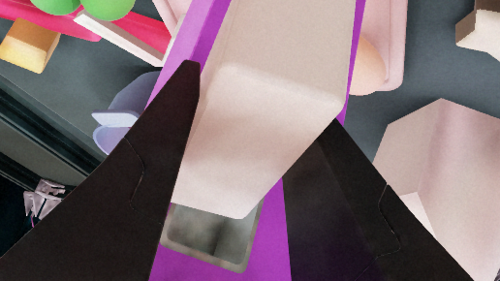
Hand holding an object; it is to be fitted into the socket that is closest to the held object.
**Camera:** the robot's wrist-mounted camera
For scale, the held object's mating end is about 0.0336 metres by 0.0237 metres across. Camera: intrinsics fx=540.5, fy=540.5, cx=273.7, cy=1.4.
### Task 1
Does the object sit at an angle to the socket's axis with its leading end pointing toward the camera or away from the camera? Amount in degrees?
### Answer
away, 6°

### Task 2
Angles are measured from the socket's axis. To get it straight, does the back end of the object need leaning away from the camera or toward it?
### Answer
Away from the camera

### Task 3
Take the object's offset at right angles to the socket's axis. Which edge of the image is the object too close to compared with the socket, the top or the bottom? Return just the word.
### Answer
top

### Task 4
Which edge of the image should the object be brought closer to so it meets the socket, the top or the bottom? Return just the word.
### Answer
bottom
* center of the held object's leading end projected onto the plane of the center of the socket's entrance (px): (191, 168)

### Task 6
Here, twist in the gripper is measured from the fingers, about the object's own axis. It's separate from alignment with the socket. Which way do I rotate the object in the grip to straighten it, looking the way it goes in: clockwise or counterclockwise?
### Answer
counterclockwise

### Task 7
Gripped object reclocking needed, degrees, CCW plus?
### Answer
+7°

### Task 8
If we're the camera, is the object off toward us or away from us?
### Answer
toward us

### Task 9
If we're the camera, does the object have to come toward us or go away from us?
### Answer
away from us
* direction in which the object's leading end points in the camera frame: [-0.31, 0.58, 0.75]
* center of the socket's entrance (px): (221, 194)
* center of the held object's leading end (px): (216, 154)

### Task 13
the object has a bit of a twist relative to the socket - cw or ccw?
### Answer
ccw

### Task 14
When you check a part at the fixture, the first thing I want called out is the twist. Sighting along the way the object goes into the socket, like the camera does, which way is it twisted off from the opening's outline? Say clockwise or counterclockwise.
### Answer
counterclockwise
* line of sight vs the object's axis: 25°

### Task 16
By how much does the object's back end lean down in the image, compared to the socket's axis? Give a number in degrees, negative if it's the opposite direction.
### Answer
-12

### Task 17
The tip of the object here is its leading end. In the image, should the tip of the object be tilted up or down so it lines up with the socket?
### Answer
up
